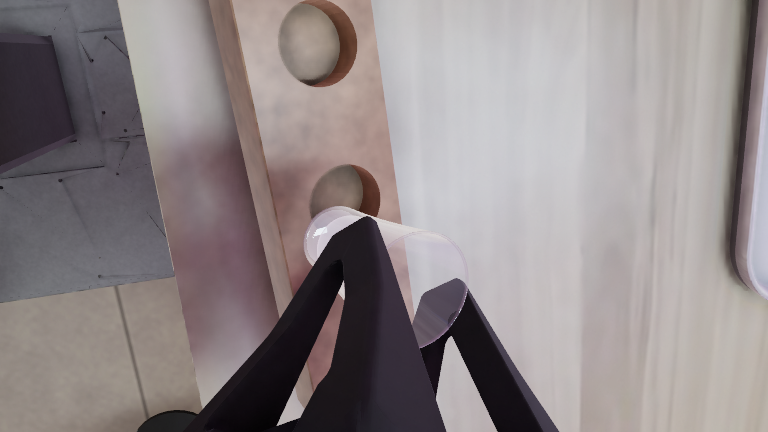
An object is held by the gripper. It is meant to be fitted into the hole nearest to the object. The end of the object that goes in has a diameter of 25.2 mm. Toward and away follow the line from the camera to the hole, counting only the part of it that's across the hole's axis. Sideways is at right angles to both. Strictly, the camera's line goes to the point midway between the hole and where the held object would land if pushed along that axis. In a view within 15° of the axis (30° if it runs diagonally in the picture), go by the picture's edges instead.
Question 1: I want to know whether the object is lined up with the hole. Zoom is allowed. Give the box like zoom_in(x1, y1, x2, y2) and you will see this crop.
zoom_in(180, 80, 440, 340)
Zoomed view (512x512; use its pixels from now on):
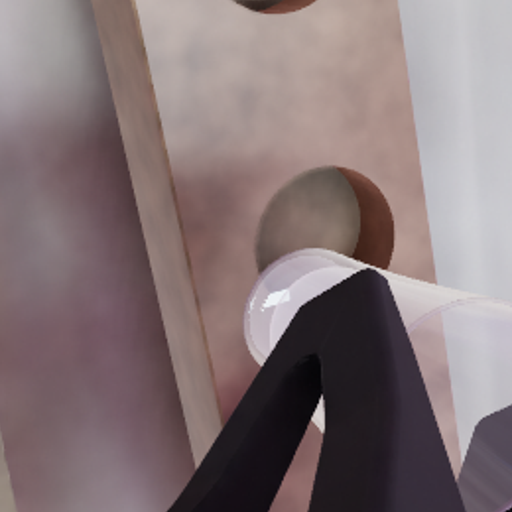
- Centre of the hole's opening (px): (327, 242)
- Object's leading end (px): (304, 312)
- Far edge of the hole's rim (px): (384, 275)
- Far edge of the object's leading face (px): (355, 339)
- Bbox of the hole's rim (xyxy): [255, 166, 394, 316]
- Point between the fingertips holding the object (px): (433, 352)
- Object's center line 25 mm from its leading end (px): (368, 355)
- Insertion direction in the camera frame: [-0.47, -0.22, 0.85]
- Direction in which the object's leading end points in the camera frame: [-0.48, -0.23, 0.85]
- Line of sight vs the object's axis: 29°
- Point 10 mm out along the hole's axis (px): (350, 253)
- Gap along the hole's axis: 11 mm
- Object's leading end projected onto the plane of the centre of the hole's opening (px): (281, 298)

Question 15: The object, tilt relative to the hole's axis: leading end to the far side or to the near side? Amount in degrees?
1° to the near side

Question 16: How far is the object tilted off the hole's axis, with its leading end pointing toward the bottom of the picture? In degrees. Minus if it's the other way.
-1
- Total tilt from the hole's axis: 1°
